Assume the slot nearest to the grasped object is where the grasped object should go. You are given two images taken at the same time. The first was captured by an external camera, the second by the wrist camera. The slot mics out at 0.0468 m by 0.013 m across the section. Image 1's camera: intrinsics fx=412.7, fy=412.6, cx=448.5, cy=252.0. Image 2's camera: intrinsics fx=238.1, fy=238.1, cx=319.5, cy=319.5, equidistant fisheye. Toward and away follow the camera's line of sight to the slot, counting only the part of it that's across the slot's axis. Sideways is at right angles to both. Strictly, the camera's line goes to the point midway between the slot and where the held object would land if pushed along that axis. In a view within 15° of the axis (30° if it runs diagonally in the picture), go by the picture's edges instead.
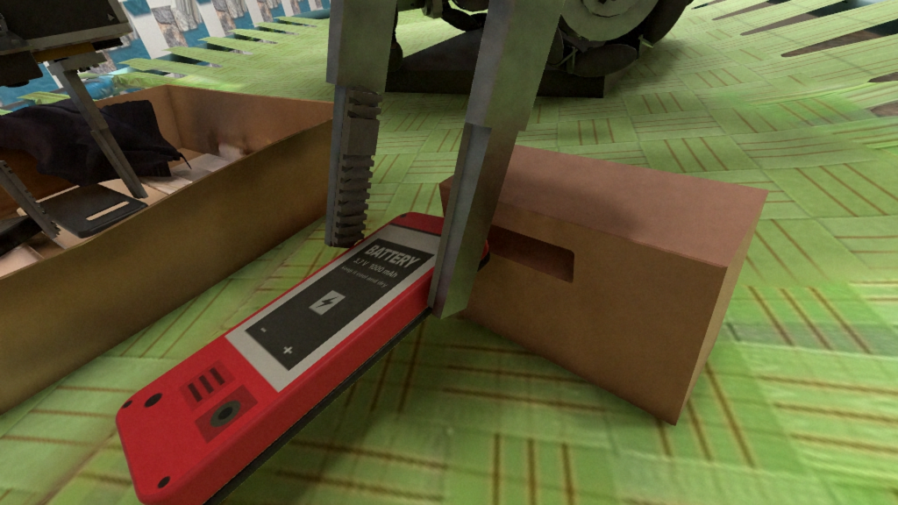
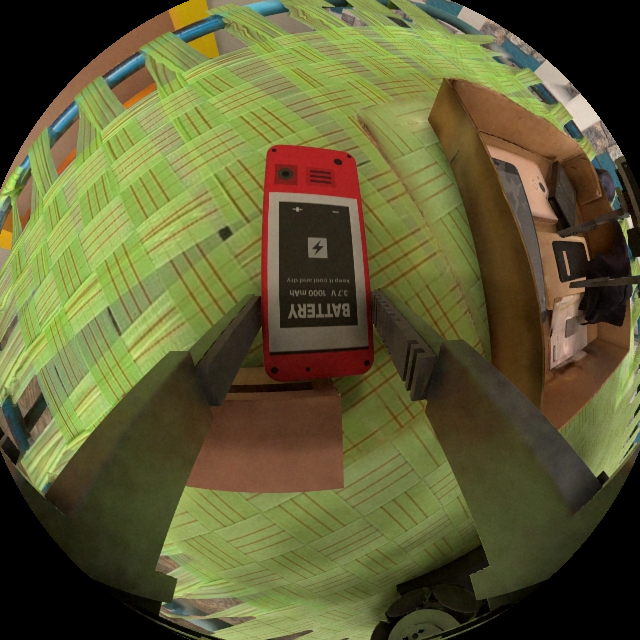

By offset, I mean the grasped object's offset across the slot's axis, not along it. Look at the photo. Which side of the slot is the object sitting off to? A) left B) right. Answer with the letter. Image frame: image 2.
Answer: B
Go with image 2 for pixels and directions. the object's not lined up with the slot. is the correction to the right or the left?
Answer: to the left
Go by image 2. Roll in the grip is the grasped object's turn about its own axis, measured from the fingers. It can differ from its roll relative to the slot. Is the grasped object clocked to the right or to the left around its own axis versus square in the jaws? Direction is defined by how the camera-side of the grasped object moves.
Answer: Right
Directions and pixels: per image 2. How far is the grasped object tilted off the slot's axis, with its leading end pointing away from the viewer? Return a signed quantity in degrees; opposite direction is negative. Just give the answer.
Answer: -3
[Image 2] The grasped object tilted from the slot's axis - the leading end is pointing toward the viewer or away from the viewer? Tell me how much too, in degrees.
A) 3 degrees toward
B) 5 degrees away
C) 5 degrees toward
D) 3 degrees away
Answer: A
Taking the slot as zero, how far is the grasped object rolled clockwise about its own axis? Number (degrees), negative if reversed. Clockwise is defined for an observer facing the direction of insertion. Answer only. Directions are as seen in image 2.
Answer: -9
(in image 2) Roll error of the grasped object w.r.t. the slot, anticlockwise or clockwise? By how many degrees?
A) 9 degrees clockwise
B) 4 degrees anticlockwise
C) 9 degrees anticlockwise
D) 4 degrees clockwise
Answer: C
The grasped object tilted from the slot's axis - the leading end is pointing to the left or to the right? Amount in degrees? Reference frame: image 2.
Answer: 1 degree left
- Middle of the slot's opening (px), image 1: x=511, y=246
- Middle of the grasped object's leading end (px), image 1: x=448, y=229
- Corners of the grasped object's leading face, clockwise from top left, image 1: x=410, y=209, x=485, y=223, x=493, y=253, x=419, y=234
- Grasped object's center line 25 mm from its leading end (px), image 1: x=401, y=266
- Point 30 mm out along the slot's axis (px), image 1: x=455, y=294
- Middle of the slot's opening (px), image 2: x=258, y=388
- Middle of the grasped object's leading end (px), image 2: x=319, y=376
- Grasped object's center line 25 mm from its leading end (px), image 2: x=317, y=317
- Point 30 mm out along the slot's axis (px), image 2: x=253, y=317
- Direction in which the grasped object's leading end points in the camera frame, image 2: [0.04, 1.00, -0.06]
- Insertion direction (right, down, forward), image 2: [0.06, 1.00, -0.01]
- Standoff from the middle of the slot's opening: 3.6 mm
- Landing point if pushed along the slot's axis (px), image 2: x=320, y=385
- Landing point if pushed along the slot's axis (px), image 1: x=455, y=225
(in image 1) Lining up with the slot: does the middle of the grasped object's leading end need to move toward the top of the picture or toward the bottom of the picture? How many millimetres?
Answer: 18.8 mm down
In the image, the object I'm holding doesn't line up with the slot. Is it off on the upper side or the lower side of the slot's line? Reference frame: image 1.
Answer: upper
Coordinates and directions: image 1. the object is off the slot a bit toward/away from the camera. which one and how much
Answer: away, 18.4 mm
